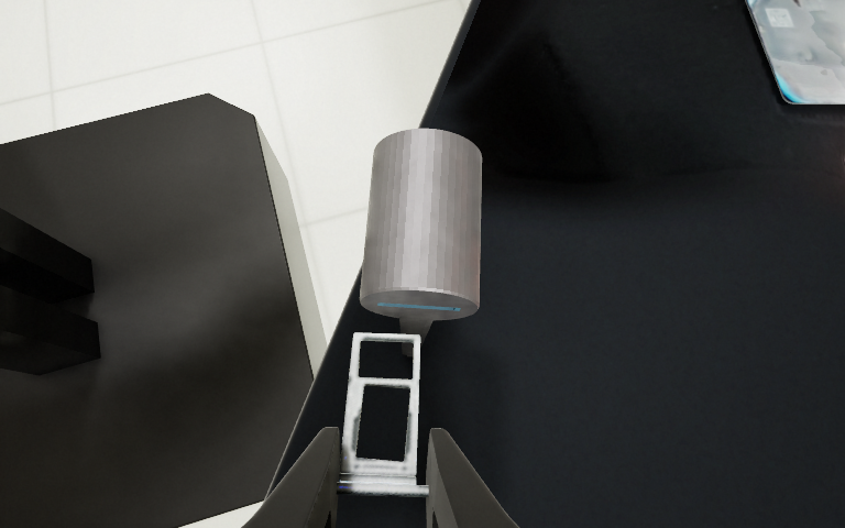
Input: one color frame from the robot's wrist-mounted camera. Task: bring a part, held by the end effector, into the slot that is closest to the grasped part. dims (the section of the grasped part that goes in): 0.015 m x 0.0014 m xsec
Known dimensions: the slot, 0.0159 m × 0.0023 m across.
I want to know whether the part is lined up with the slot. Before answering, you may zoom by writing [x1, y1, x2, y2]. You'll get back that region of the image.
[260, 248, 540, 528]
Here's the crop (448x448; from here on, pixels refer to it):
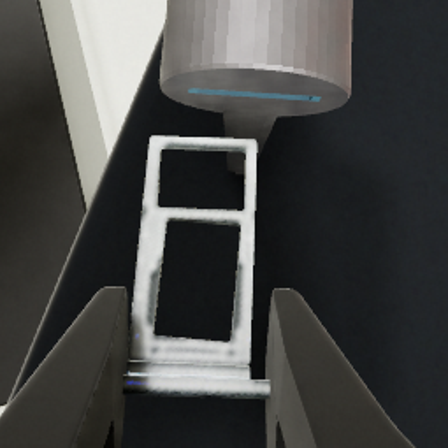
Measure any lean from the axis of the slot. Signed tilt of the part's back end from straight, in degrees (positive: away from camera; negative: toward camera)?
-8°
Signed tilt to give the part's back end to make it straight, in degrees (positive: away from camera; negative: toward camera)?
+8°
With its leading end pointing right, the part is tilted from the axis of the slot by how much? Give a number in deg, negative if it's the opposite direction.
-1
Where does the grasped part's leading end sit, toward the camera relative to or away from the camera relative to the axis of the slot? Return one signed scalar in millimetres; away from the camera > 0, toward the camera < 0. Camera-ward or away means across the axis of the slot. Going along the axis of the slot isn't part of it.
1.0
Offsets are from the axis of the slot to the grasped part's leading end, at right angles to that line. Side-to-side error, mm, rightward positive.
-6.6 mm
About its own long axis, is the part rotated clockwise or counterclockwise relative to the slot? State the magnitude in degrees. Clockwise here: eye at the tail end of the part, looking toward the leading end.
1 deg clockwise
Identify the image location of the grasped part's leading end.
[203, 137]
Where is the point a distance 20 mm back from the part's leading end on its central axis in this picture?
[195, 287]
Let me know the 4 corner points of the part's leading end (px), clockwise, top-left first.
[149, 133], [256, 138], [256, 141], [150, 136]
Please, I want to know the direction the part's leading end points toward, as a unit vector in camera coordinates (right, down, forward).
[0.02, -0.89, 0.45]
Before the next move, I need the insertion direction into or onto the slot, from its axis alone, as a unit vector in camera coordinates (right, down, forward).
[0.05, -0.94, 0.33]
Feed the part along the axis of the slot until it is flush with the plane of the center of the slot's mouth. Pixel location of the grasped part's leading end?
[207, 93]
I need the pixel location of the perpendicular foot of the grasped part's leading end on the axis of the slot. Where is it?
[252, 139]
